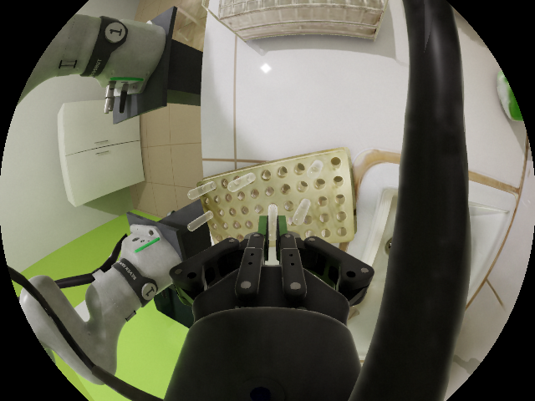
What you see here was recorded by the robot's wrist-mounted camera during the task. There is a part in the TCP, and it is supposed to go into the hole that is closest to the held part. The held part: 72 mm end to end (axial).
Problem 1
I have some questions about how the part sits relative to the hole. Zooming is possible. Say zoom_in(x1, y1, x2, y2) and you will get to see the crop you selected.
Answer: zoom_in(220, 170, 320, 270)
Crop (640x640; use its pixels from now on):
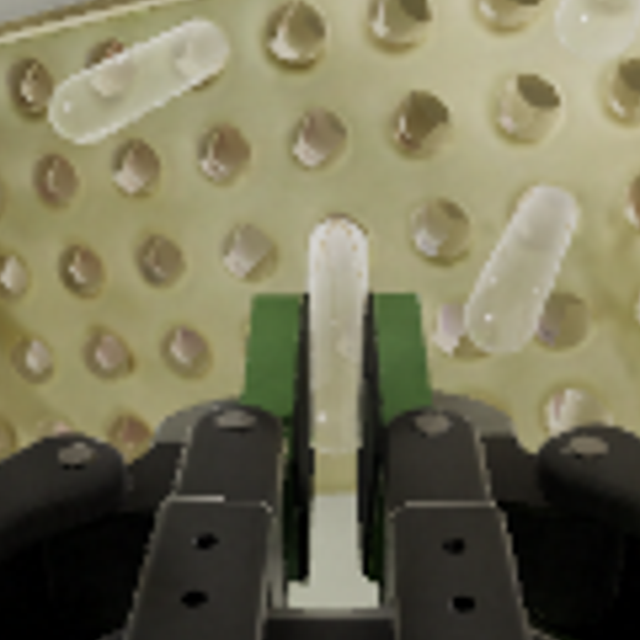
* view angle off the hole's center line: 28°
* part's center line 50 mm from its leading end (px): (336, 364)
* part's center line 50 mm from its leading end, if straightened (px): (240, 357)
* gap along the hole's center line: 3 mm
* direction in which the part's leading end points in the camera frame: [0.03, -0.34, 0.94]
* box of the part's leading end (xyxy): [309, 218, 366, 272]
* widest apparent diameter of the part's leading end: 57 px
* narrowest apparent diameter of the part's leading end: 53 px
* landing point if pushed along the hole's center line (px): (342, 240)
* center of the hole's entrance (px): (340, 240)
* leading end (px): (337, 245)
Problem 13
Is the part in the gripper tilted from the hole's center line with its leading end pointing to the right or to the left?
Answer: left
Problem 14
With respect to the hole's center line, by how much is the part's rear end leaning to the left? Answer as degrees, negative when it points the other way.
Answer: -18
